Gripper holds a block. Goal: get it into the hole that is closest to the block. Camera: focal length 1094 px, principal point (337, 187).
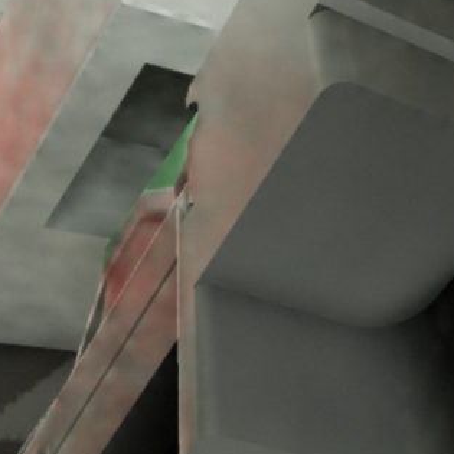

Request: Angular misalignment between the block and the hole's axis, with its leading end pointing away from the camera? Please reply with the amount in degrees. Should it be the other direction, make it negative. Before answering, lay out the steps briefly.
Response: If it were straight, the block would be seen about 54° from end-on
It's seen about 53° from end-on
Its tail end leans 54 - 53 = 1° closer to the camera, so its leading end points farther from the camera
Final answer: 1
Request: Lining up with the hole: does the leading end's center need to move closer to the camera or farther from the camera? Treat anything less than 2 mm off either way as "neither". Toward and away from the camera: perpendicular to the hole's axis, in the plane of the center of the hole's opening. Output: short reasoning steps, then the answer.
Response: Leading end at (230, 206), hole at (174, 168)
Gap along the axis ≈ 6.8 mm
Pushed straight in, it lands at (224, 172)
Its miss has a component of 10.9 px farther from the camera
Scale that way ≈ 3.94 px/mm
Offset = 10.9 / 3.94 = 2.8 mm
Final answer: closer
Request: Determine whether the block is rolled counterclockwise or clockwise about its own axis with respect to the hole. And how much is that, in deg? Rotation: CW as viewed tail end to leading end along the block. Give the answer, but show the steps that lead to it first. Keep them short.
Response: Across its leading end, its midline runs from (150, 181) to (306, 230)
Matched to the hole, that would run from (151, 178) to (304, 232)
So it's rolled about 3° counterclockwise
Final answer: counterclockwise, 3°
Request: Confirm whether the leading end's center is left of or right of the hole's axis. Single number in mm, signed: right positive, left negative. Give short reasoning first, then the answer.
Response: Leading end at (230, 206), hole at (174, 168)
Gap along the axis ≈ 6.8 mm
Pushed straight in, it lands at (224, 172)
Its miss has a component of 48.8 px right
Scale that way ≈ 6.46 px/mm
Offset = 48.8 / 6.46 = 7.6 mm
Final answer: 7.6
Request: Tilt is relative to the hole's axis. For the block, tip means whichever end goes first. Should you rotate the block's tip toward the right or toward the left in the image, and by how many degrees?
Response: Toward the left, 11°
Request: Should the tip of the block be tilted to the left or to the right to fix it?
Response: The tip should be tilted to the left.
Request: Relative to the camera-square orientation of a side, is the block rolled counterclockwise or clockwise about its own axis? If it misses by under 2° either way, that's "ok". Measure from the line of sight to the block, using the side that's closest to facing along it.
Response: clockwise
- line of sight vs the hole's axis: 52°
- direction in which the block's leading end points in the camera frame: [0.00, -0.79, 0.61]
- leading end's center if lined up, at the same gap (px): (179, 203)
